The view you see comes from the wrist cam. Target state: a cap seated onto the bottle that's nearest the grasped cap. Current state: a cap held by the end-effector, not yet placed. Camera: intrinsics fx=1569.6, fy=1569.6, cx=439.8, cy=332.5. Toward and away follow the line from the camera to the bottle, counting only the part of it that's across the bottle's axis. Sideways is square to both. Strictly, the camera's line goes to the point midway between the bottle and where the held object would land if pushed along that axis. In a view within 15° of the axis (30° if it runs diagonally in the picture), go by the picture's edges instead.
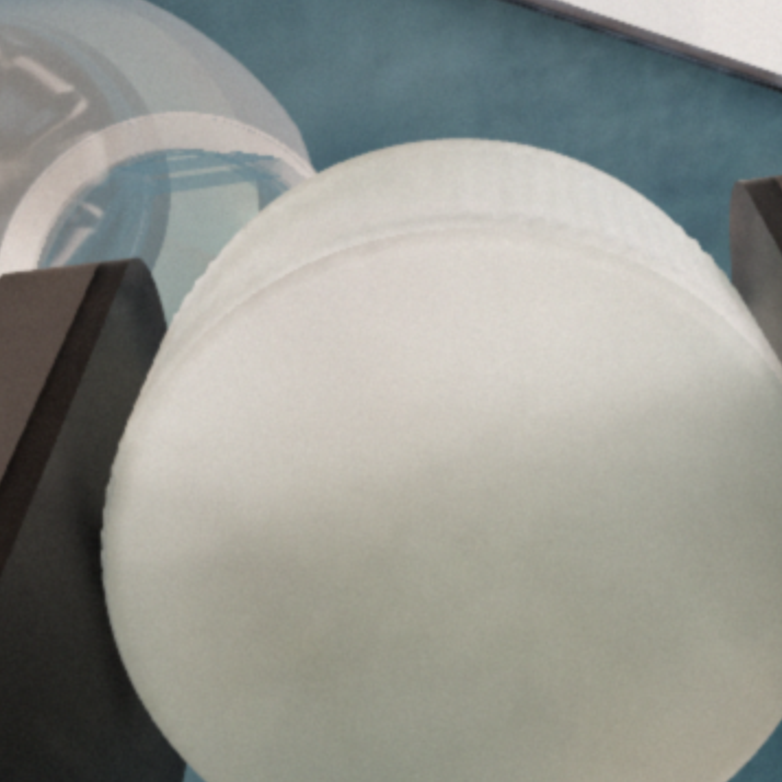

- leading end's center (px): (459, 428)
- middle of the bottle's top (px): (236, 328)
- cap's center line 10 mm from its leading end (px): (464, 512)
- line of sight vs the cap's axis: 23 degrees
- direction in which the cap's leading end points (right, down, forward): [-0.01, -0.33, 0.95]
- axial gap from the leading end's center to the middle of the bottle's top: 38.5 mm
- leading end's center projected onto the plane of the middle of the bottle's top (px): (262, 325)
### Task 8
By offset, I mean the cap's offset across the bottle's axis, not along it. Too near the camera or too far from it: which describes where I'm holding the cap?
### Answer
Too far from it.
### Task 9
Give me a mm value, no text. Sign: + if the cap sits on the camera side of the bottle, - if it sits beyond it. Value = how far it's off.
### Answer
-1.7
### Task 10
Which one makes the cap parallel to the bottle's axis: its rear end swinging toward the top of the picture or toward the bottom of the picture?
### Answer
up
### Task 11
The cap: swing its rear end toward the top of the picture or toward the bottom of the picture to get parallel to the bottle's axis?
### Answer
up
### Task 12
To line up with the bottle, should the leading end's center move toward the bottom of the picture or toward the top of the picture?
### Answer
down
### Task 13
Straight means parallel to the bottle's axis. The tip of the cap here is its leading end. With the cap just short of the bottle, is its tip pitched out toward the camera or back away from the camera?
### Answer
Back away from the camera
